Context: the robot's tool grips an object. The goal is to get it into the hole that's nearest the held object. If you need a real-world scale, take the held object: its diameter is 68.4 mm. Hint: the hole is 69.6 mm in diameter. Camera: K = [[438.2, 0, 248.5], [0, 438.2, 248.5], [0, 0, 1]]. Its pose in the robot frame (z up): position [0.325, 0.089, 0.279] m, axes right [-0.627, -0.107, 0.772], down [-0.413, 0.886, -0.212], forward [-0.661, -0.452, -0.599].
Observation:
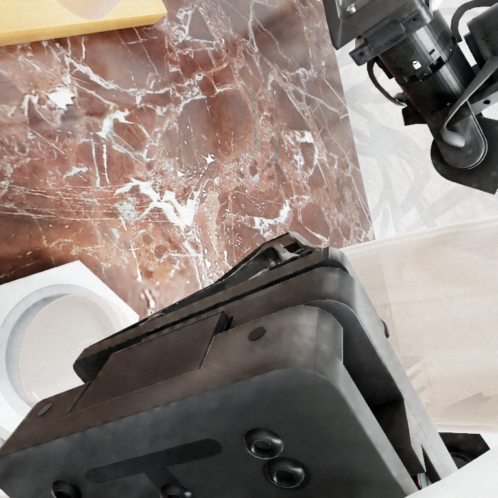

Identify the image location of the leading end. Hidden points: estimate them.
(82, 356)

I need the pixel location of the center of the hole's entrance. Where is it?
(67, 351)

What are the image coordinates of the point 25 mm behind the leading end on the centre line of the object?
(108, 354)

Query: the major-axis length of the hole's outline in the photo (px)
123

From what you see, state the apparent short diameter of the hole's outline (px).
111

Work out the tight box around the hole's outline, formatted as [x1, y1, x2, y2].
[5, 293, 117, 414]

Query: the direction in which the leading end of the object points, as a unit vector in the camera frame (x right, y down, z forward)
[-0.76, 0.20, 0.62]

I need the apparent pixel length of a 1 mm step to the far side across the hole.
1.6

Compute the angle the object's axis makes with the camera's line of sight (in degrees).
29.2

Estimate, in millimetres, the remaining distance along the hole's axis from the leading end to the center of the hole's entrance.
27 mm

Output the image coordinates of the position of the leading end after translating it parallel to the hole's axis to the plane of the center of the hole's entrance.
(57, 359)

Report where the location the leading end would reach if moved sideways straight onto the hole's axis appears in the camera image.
(92, 348)

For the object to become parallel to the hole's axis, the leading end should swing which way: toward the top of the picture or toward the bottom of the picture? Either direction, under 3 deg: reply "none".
none

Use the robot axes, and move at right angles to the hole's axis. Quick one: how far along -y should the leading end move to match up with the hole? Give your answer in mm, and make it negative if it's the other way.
+6

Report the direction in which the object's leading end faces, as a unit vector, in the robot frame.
[-0.02, -0.03, -1.00]

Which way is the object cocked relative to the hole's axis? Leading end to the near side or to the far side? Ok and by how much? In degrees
1.5 deg to the far side

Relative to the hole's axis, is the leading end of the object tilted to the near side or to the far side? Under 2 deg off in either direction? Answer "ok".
ok

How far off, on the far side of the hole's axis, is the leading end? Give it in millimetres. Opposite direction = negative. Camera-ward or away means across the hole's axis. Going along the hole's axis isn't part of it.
-6

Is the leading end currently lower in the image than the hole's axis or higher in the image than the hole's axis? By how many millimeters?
4 mm lower

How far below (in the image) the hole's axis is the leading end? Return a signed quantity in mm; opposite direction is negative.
+4

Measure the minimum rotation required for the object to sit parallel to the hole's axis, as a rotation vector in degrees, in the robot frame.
[2, -1, 0]
